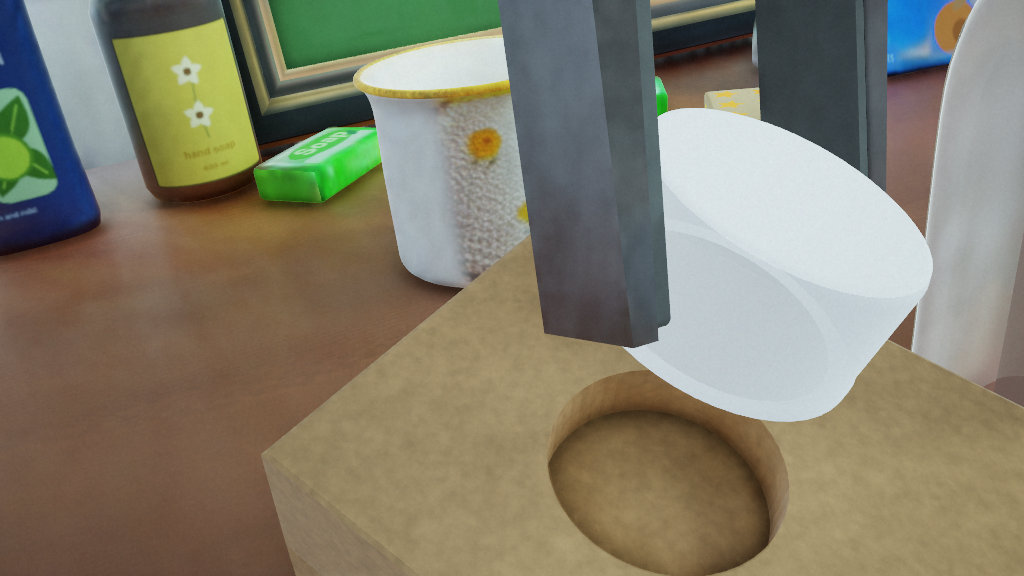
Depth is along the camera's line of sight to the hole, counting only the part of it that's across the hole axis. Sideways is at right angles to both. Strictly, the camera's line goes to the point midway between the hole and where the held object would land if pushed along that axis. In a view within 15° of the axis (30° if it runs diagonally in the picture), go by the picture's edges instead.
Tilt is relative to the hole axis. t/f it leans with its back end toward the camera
false
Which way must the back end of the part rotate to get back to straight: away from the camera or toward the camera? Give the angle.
Toward the camera, 11°
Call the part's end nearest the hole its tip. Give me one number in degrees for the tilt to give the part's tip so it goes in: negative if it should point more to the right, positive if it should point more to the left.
-13°
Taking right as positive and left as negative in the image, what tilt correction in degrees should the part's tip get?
13°
